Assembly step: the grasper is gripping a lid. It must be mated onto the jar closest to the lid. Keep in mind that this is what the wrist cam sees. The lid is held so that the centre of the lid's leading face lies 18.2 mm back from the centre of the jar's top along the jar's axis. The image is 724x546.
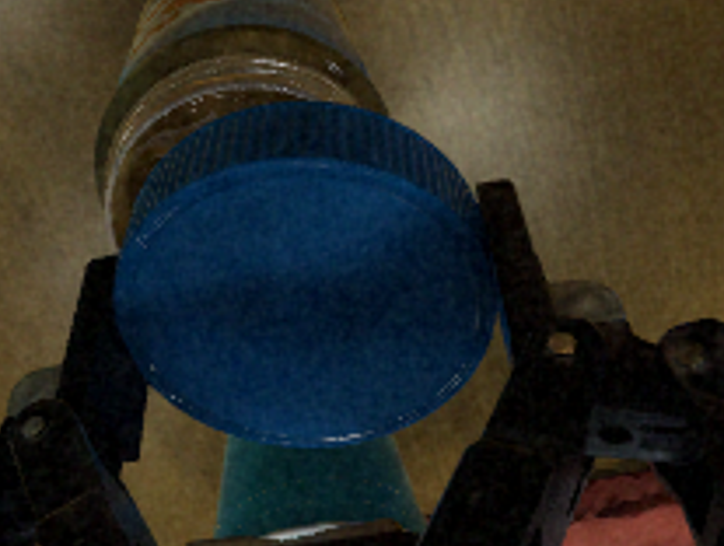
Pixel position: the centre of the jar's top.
[248, 219]
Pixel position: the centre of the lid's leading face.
[306, 261]
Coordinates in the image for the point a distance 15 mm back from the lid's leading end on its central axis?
[304, 310]
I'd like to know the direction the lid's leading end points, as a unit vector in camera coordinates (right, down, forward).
[0.02, -0.54, 0.84]
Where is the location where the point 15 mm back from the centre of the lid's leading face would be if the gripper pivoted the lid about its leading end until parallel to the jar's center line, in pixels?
[313, 304]
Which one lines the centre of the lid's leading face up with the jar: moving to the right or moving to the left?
Left
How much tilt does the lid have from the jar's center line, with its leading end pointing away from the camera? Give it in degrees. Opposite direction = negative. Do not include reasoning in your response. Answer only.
-5
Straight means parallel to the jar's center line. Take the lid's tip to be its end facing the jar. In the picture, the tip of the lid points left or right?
right
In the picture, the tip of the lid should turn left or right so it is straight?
left
